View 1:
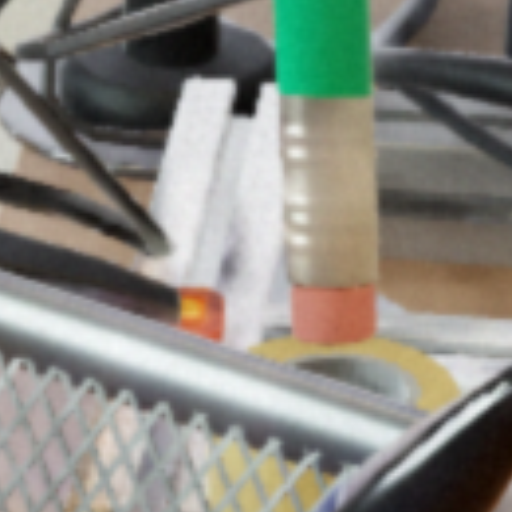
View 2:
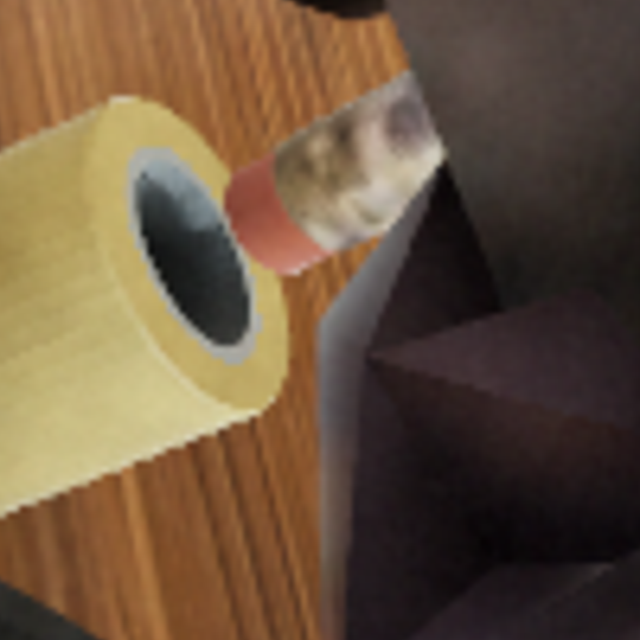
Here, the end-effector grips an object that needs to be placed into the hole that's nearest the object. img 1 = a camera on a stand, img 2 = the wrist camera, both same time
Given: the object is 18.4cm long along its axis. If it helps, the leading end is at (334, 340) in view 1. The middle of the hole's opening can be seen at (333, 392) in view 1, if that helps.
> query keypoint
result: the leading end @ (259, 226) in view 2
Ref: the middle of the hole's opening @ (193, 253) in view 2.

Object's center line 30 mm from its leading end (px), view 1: (325, 46)
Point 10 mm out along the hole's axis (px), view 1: (335, 305)
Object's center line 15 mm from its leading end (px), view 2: (397, 149)
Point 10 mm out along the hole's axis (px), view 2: (299, 206)
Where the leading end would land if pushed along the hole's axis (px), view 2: (194, 254)
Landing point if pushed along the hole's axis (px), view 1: (333, 393)

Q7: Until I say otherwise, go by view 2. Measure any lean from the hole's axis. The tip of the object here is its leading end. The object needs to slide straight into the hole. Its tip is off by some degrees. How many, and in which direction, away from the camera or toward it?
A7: 13 degrees, away from the camera.

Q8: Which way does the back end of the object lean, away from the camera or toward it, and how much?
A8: Toward the camera, 13 degrees.

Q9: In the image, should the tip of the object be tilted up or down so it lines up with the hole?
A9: up

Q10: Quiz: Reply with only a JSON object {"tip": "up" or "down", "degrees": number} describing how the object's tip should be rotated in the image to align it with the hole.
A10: {"tip": "up", "degrees": 4}

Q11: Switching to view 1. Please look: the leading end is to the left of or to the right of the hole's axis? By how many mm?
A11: 0.0 mm

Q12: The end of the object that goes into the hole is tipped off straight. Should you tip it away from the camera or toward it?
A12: away

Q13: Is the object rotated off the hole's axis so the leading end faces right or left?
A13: Right
